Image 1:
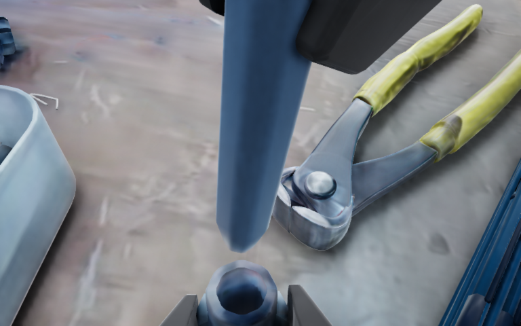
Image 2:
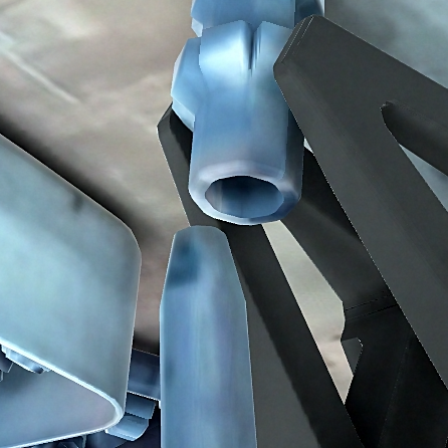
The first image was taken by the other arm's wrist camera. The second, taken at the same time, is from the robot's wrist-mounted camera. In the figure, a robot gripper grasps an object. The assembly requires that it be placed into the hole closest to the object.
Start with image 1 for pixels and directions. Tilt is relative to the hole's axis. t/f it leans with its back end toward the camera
true
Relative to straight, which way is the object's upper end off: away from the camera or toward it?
Its upper end is off toward the camera.
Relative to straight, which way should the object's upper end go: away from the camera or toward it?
Its upper end should go away from the camera.
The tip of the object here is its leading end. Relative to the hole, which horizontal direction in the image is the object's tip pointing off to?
Left
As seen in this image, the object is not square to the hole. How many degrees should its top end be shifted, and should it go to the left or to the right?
4 degrees, to the left
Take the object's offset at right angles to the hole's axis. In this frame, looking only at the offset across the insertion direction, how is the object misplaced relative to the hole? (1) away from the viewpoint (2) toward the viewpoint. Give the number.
1
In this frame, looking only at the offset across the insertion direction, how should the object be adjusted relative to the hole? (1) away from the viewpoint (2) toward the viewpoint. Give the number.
2
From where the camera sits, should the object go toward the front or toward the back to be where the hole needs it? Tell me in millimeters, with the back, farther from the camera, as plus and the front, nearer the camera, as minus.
-7.0 mm
